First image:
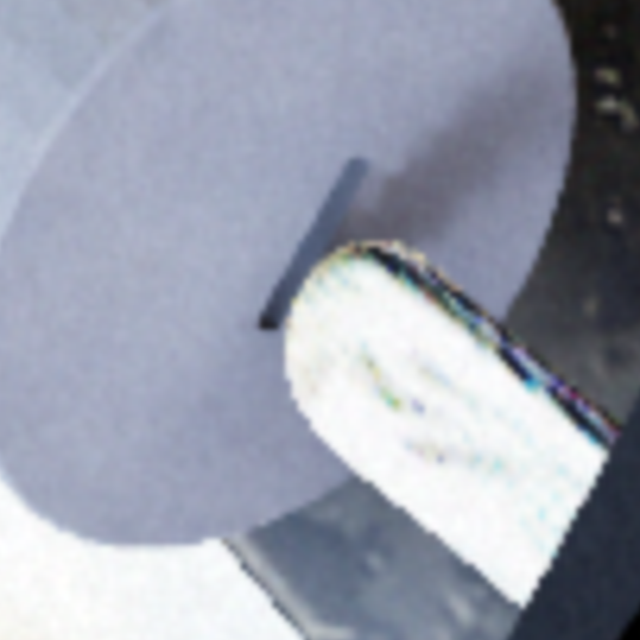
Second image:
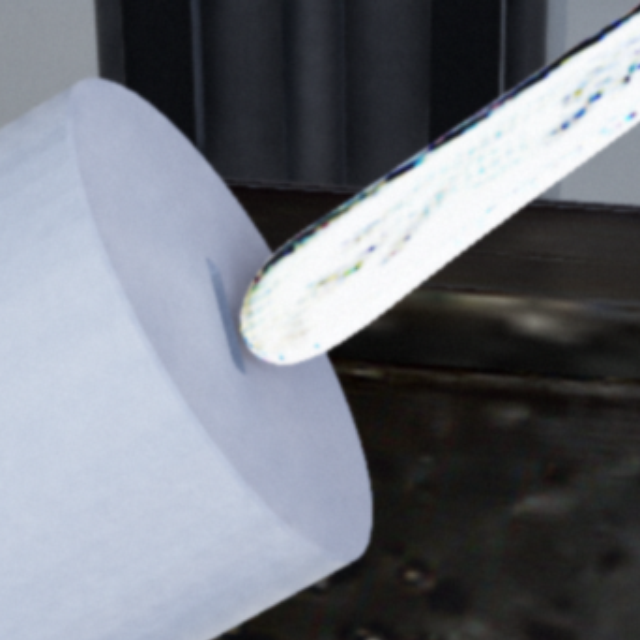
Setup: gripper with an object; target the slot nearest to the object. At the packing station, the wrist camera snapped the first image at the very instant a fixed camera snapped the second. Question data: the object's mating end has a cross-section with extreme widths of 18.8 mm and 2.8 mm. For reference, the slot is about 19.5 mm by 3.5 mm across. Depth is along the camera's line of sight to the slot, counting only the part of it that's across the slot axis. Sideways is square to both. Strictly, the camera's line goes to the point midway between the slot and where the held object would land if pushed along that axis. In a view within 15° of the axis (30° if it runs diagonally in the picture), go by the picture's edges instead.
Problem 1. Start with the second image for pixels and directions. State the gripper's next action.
Tilt the object's tail end 5° toward the bottom of the picture and 2° further from the camera, pivoting on its leading end. Shift the object 3.7 mm toward the top of the picture and 2.1 mm further from the camera. Then push it straight in.
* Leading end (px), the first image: (307, 288)
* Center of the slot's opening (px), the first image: (314, 243)
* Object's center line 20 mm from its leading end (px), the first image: (428, 395)
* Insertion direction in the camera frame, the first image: [-0.68, -0.40, 0.61]
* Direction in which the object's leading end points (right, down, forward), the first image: [-0.64, -0.35, 0.68]
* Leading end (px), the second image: (244, 339)
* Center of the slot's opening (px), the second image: (226, 315)
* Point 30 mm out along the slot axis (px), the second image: (428, 199)
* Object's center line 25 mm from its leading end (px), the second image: (403, 230)
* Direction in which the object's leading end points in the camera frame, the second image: [-0.77, 0.53, 0.36]
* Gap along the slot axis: 1.2 mm
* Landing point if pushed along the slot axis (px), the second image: (236, 343)
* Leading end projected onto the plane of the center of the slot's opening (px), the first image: (300, 282)
